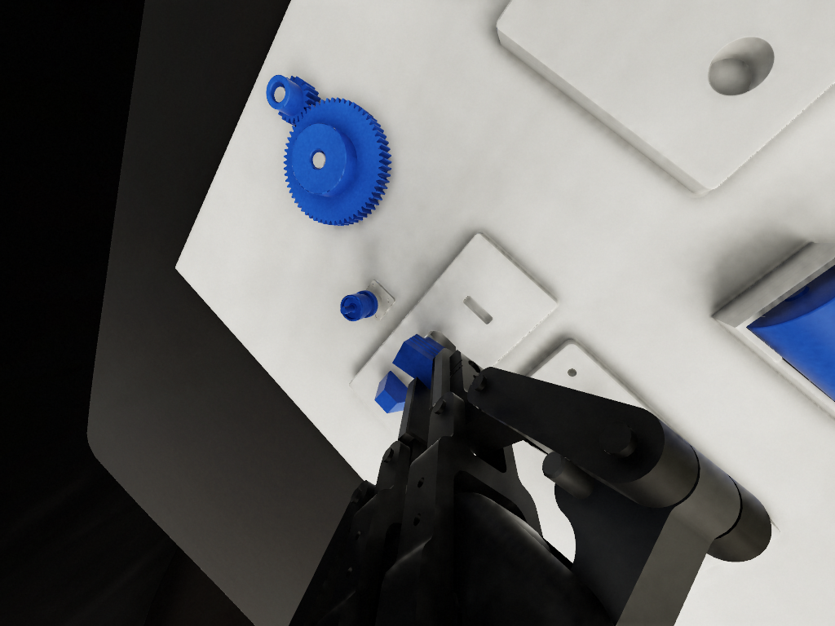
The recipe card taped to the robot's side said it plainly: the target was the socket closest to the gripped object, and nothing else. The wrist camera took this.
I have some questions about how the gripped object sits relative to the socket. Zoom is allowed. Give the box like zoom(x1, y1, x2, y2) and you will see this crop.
zoom(400, 300, 500, 400)
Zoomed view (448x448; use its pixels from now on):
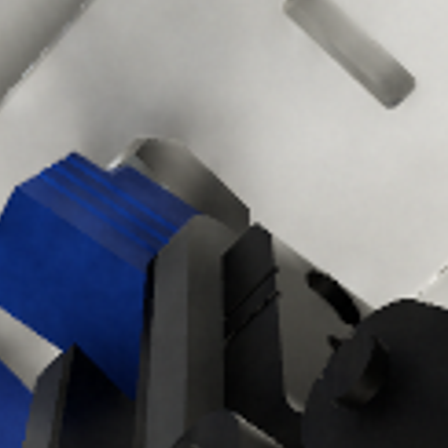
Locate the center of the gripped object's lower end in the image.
[157, 222]
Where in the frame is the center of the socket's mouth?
[184, 203]
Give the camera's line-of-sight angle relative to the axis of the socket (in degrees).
24°
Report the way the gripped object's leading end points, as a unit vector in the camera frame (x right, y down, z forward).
[0.37, -0.17, 0.91]
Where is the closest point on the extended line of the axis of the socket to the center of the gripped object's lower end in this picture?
[177, 210]
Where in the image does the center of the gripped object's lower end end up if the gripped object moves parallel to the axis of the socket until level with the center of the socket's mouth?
[165, 215]
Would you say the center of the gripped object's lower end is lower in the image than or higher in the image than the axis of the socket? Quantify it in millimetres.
lower, 1.8 mm
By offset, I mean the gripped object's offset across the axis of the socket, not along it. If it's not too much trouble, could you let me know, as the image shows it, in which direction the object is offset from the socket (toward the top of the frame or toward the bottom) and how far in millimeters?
Toward the bottom of the frame, 1.8 mm
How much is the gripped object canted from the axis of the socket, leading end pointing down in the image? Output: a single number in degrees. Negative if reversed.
0
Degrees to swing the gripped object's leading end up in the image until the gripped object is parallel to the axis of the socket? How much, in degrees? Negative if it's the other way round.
0
